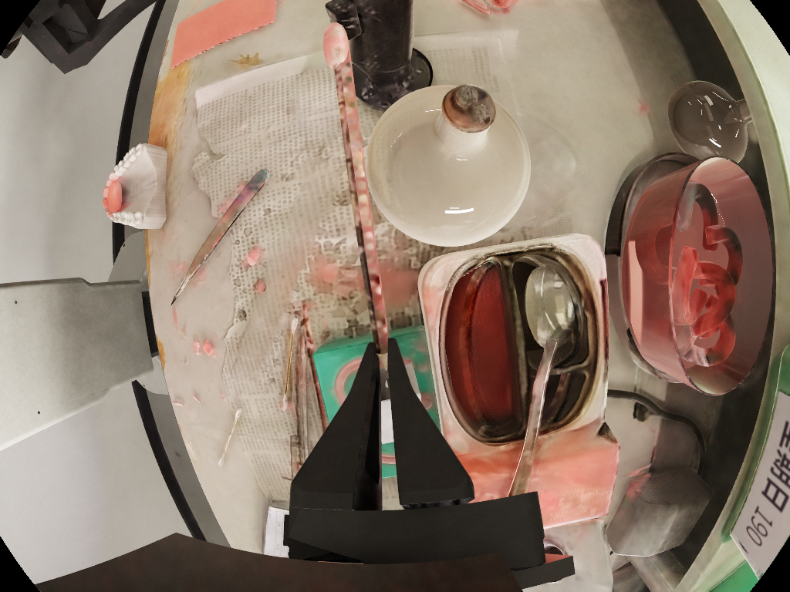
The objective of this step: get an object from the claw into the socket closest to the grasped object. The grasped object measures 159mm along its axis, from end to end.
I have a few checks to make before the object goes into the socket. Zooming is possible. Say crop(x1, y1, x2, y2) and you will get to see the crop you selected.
crop(340, 320, 440, 420)
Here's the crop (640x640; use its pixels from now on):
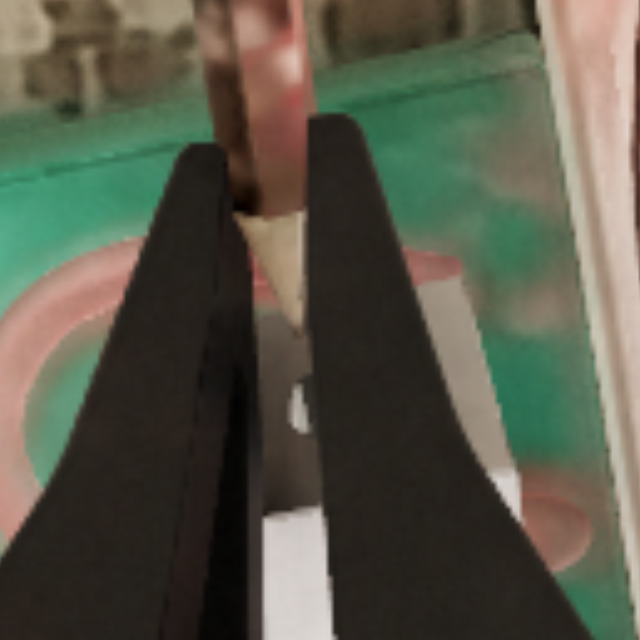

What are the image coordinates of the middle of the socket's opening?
(346, 402)

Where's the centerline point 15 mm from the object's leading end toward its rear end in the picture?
(271, 154)

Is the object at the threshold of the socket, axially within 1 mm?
no

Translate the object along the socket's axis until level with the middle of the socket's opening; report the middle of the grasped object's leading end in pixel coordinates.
(316, 408)

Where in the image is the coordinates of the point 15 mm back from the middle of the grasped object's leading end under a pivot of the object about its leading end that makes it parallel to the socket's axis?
(269, 189)

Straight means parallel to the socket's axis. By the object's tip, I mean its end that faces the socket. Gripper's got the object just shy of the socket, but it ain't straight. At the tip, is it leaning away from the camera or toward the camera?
Toward

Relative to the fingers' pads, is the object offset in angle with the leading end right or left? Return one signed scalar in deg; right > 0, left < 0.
2.2
